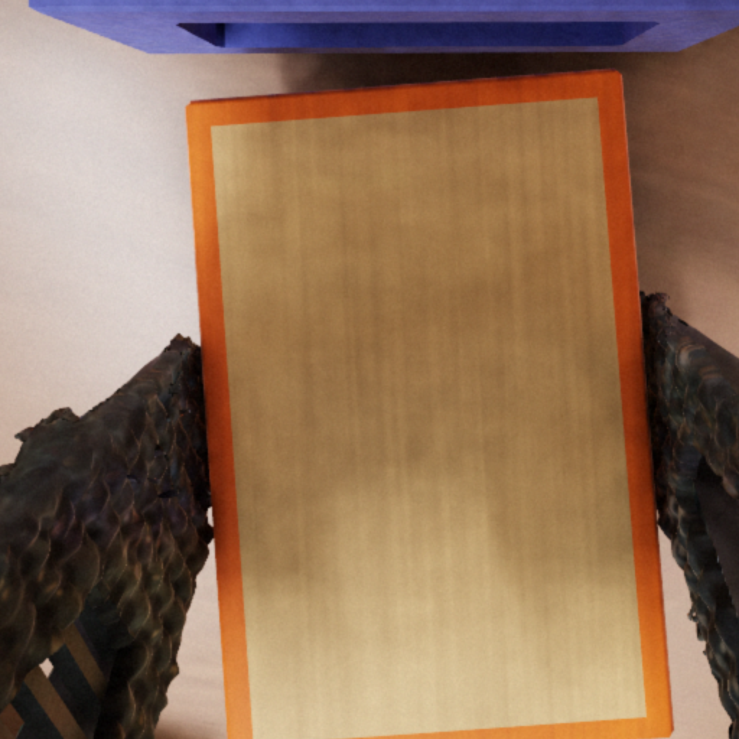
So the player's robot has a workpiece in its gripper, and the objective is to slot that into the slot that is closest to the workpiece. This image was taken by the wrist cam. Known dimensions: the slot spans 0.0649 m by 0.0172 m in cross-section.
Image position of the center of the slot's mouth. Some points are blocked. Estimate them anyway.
(421, 35)

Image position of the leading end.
(405, 89)

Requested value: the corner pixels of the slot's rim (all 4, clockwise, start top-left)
(171, 23), (662, 21), (620, 45), (218, 47)

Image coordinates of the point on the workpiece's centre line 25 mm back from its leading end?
(417, 249)

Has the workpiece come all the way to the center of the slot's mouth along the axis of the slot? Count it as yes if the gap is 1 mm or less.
no

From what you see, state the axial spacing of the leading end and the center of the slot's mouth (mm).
7.2 mm

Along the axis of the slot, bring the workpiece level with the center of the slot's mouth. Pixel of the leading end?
(405, 43)

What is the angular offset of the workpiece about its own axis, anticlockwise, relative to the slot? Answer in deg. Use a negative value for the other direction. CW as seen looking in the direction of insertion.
2.2

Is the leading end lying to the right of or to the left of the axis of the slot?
left

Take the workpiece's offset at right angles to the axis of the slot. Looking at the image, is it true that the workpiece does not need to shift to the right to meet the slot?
No

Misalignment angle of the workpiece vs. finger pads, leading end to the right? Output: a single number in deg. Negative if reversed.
-0.6

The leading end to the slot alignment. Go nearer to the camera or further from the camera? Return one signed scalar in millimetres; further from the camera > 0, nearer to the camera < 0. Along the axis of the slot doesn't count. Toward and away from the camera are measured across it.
-5.9

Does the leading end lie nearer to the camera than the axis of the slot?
no

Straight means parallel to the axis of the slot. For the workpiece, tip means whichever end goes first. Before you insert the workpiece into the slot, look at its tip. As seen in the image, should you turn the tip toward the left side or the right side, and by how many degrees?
The right side, 3.7 degrees

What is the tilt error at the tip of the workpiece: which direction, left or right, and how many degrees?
Left, 3.7°
